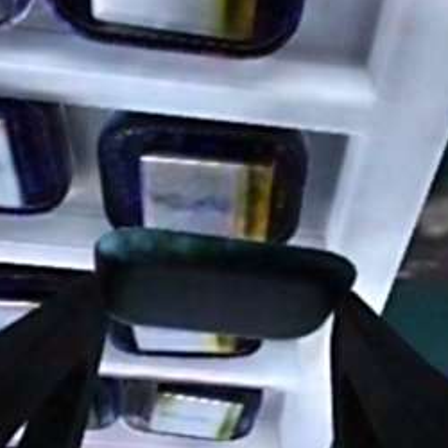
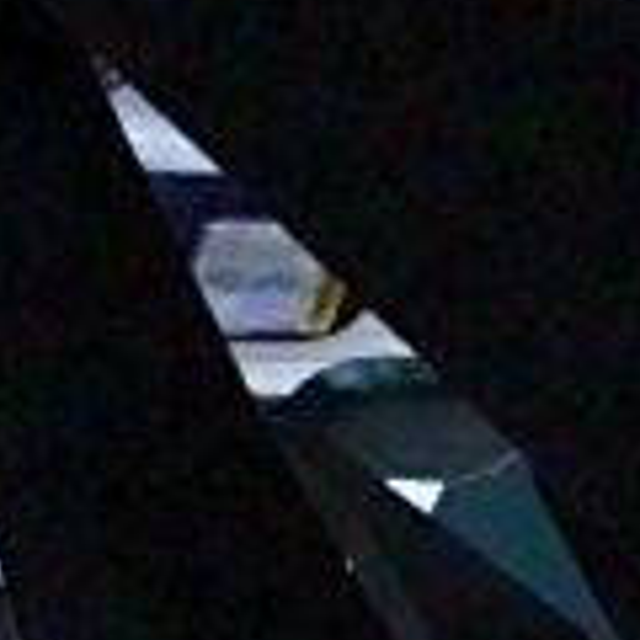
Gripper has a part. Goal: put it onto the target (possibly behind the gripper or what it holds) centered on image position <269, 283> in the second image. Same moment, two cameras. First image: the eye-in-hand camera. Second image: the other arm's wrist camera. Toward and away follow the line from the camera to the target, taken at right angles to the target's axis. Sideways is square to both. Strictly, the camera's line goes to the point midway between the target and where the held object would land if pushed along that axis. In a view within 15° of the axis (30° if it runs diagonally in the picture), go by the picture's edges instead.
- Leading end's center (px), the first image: (221, 285)
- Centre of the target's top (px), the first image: (204, 205)
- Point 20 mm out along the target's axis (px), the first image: (195, 275)
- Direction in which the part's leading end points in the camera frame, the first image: [0.03, -0.82, 0.57]
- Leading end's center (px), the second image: (405, 411)
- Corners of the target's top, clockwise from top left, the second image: (205, 228), (373, 227), (331, 337), (167, 338)
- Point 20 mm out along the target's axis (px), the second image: (335, 396)
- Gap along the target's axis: 27 mm
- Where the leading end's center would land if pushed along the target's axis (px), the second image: (310, 254)
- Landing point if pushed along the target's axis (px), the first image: (230, 184)

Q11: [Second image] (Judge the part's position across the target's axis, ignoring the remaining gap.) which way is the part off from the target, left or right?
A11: right

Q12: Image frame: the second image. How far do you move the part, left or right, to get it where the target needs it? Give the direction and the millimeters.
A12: 8 mm left

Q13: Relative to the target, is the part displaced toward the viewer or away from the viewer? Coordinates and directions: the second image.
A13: Toward the viewer

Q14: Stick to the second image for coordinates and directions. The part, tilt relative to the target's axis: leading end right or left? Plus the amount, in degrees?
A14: 8° right

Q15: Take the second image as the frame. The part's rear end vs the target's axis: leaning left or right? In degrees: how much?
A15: 8° left

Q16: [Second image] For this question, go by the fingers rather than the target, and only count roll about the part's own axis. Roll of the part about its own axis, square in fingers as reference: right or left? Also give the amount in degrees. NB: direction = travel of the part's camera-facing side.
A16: 8° right

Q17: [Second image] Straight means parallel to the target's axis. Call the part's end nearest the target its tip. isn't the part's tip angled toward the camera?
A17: yes

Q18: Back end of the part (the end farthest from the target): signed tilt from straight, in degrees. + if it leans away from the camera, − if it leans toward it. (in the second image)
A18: 11°

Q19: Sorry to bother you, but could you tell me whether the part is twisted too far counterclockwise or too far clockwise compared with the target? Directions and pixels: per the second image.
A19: Clockwise

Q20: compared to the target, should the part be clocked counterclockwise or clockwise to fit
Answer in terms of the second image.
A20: counterclockwise

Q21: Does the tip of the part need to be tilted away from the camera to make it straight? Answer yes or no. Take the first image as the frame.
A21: yes

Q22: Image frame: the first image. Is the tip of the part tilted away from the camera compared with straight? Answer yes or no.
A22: no

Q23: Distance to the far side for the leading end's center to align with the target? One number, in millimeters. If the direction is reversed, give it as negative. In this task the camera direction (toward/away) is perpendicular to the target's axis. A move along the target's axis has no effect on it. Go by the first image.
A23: 7

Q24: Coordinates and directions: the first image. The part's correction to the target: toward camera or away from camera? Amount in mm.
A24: Away from camera, 7 mm.
